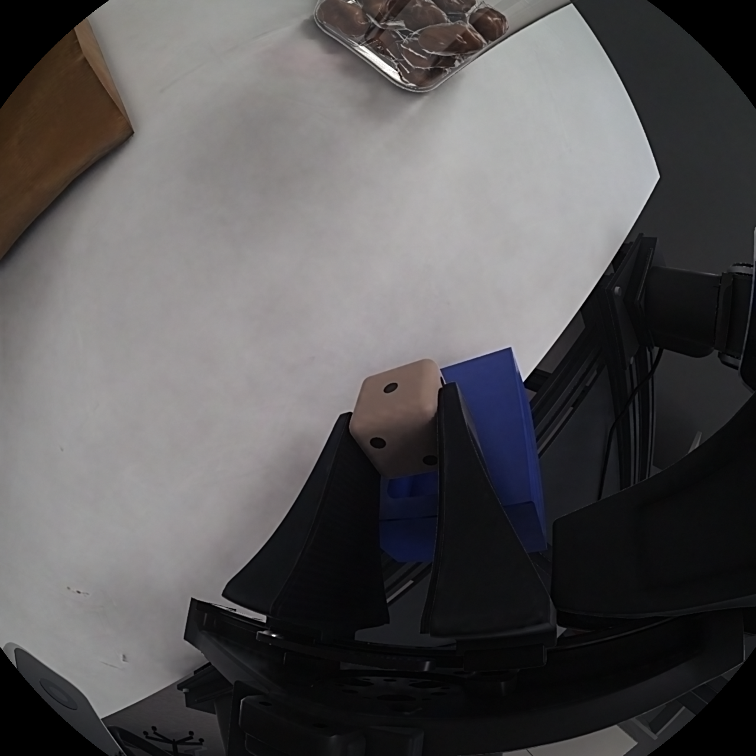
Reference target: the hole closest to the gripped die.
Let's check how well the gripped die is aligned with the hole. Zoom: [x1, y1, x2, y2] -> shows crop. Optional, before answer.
[340, 320, 540, 520]
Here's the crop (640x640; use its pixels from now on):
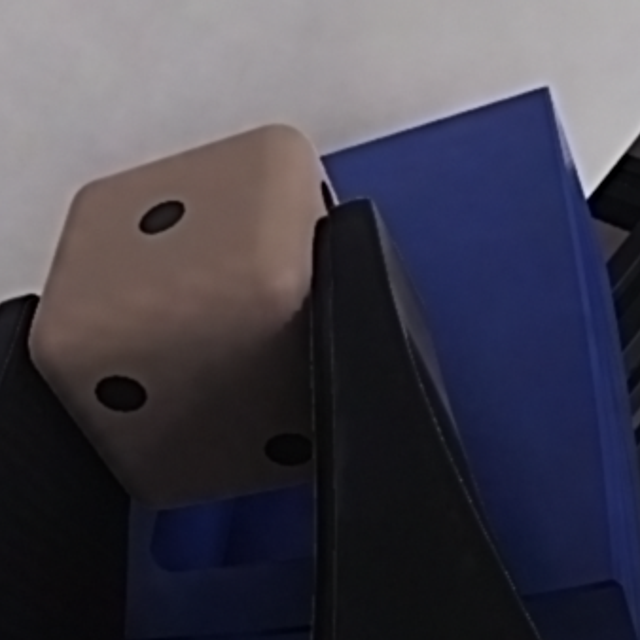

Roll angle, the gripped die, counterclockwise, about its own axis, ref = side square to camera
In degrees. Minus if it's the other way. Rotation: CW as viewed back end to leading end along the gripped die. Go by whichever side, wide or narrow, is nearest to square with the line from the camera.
-23

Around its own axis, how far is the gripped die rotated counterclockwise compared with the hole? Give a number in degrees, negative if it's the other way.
5

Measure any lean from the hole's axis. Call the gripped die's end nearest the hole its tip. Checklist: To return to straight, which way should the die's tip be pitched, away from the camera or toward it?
The tip should be pitched 2° toward the camera.

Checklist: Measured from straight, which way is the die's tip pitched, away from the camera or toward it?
The tip is pitched 2° away from the camera.

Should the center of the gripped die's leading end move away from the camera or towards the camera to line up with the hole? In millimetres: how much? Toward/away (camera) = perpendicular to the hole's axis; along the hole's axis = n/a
away, 3.1 mm

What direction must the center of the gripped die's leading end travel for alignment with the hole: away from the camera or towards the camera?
away

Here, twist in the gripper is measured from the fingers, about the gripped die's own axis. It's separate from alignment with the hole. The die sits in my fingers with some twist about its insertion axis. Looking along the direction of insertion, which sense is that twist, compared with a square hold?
Counterclockwise

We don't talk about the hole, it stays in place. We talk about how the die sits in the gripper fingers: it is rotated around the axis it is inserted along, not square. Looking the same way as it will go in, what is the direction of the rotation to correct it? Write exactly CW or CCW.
CW

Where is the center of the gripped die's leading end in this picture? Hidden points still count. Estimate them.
(267, 408)

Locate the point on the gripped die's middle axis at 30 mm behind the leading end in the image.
(162, 217)

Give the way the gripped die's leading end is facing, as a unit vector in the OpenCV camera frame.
[0.44, 0.77, 0.47]

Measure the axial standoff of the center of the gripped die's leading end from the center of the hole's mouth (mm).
10.0 mm

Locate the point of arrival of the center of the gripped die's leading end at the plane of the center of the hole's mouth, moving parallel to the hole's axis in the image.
(300, 458)
